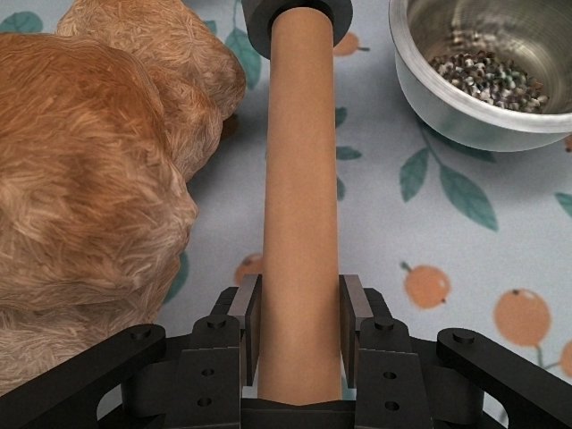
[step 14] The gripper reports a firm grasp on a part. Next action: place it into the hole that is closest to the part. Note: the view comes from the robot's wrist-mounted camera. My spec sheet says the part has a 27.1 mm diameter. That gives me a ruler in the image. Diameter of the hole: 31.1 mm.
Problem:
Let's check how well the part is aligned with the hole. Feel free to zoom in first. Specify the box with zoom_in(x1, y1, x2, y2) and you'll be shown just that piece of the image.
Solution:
zoom_in(160, 0, 450, 290)
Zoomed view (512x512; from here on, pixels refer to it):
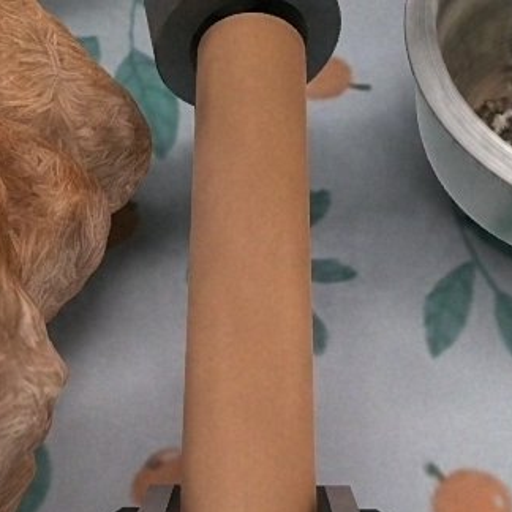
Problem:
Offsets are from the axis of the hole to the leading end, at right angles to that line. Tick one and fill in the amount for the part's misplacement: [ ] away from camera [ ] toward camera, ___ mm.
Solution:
Toward camera, 2.7 mm
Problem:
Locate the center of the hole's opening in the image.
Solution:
(248, 47)
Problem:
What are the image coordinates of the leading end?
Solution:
(251, 52)
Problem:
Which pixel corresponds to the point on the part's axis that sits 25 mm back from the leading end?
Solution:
(250, 133)
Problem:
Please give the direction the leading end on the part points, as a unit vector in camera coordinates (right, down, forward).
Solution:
[0.02, -0.93, 0.36]
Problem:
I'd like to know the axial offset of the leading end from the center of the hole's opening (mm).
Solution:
4.6
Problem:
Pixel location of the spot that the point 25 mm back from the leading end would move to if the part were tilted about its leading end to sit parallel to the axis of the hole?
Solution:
(271, 131)
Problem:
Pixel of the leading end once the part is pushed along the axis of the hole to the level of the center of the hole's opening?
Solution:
(247, 39)
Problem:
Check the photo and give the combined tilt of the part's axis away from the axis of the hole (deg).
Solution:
12
